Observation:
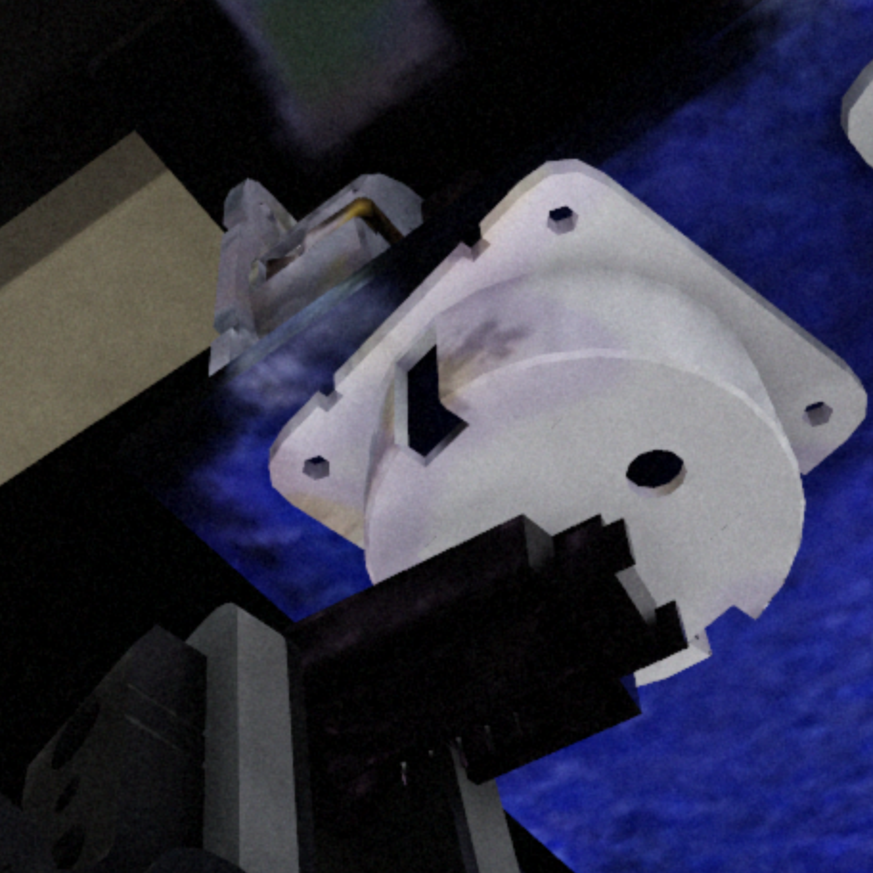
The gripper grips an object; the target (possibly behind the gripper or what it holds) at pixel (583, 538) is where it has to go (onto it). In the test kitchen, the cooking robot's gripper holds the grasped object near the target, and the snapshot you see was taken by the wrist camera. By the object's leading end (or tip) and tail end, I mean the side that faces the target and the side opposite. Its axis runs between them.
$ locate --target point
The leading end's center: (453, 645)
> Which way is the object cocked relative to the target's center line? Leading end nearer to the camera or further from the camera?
Further
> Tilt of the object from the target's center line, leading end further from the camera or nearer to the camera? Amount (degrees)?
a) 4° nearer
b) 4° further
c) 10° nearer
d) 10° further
b
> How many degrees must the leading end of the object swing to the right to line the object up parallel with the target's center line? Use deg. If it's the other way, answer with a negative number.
-1
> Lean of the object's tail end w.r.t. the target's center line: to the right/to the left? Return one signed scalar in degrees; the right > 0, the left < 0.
-1
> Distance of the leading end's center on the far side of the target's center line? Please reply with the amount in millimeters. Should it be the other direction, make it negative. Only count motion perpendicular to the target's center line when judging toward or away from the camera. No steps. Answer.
-5.1
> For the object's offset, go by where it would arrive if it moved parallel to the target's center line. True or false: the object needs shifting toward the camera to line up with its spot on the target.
False
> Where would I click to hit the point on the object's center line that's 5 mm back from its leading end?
(455, 682)
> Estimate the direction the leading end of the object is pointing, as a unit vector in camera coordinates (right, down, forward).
[0.01, -0.50, 0.86]
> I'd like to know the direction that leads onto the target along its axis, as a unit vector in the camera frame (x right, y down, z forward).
[-0.01, -0.56, 0.83]
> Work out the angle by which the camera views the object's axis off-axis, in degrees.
38
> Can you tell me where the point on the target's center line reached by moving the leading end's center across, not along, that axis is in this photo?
(609, 669)
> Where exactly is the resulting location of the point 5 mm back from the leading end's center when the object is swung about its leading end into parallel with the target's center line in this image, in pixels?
(456, 685)
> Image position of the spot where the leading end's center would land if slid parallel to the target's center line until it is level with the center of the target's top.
(441, 514)
